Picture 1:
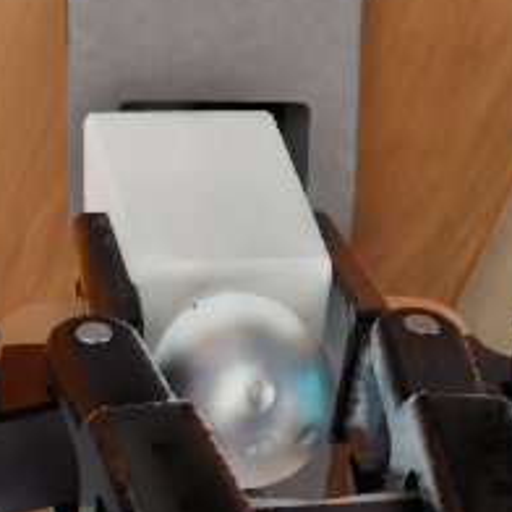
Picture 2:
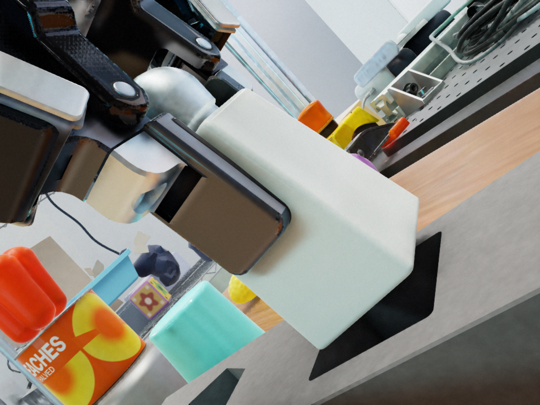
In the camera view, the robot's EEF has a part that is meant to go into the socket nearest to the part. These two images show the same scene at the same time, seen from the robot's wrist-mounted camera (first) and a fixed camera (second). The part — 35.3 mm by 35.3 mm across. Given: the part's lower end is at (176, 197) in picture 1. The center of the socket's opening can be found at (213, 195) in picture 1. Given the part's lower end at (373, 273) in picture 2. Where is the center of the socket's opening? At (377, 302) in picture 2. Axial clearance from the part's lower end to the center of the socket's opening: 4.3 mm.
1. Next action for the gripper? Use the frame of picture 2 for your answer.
Swing the part's back end 10 degrees right, pivoting on its leading end. Move the part 4.4 mm left and 6.3 mm towards the camera. Then guide it straight in.
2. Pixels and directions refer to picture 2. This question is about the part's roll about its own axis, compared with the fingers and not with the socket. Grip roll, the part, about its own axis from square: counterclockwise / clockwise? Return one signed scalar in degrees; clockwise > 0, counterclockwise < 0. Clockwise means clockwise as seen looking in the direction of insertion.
-1
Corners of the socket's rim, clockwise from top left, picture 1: (118, 101), (310, 102), (301, 286), (118, 286)
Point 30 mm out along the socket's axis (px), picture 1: (233, 239)
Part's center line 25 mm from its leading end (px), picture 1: (196, 255)
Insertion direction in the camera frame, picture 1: [0.08, -0.33, 0.94]
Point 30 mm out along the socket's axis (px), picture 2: (296, 216)
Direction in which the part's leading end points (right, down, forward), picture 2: [0.80, 0.60, 0.06]
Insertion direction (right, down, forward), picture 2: [0.69, 0.72, 0.09]
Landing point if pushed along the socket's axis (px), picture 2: (384, 284)
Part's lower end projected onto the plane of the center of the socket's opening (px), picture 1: (174, 192)
